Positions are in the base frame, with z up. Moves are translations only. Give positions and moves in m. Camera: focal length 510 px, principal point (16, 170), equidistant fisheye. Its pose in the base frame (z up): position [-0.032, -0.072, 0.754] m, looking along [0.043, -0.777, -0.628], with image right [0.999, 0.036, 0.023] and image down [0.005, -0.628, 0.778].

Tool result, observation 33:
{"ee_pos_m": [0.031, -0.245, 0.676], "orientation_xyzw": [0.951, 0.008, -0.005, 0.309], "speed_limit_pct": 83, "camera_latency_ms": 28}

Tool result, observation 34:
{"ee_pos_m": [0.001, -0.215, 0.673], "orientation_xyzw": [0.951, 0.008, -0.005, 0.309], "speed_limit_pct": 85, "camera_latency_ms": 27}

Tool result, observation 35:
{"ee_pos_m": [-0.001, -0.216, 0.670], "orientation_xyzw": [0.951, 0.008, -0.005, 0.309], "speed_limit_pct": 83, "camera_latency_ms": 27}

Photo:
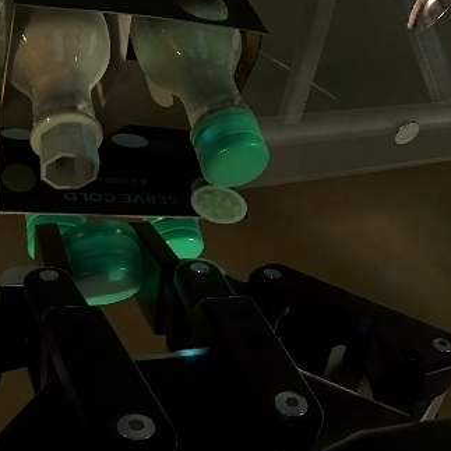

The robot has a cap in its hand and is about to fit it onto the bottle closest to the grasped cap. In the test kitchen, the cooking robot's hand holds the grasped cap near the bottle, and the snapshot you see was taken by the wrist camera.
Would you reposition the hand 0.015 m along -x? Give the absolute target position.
[-0.016, -0.216, 0.670]

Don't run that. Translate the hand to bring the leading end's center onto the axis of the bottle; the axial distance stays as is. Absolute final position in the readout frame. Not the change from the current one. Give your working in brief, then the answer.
Now at [-0.001, -0.216, 0.670]
Move by [-0.006, 0.001, 0.000]
x: -0.001 - 0.006 = -0.007
y: -0.216 + 0.001 = -0.215
z: 0.670 + 0.000 = 0.670
Answer: [-0.007, -0.215, 0.670]

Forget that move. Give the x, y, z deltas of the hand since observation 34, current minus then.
[-0.002, -0.001, -0.003]
